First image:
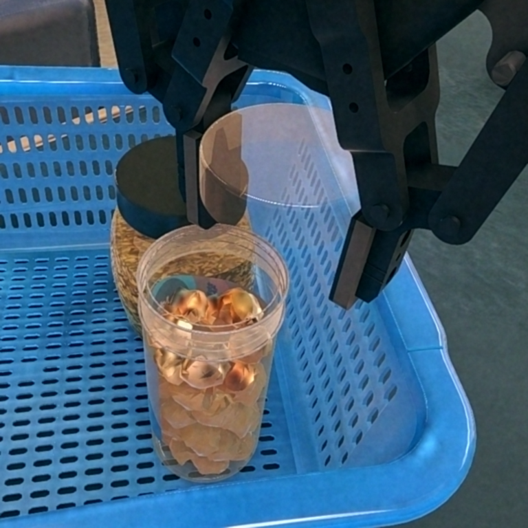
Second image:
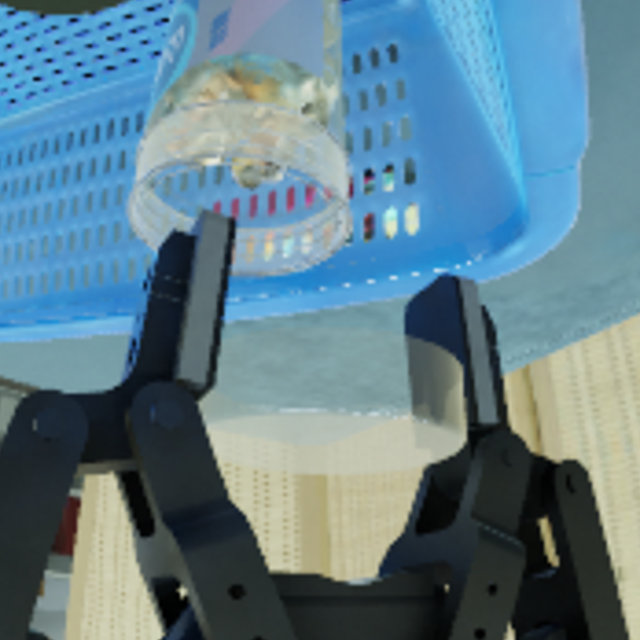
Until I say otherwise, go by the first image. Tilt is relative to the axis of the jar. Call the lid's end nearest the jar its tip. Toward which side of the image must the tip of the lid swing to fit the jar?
Left
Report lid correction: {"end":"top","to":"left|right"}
{"end":"top","to":"right"}
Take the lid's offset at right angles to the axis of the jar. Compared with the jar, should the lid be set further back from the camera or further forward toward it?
Further forward
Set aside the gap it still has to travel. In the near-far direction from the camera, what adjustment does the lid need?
Move it nearer the camera.
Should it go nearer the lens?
Yes
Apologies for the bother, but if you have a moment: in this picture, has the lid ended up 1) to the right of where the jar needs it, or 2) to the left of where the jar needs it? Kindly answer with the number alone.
1
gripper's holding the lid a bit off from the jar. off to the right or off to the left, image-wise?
to the right
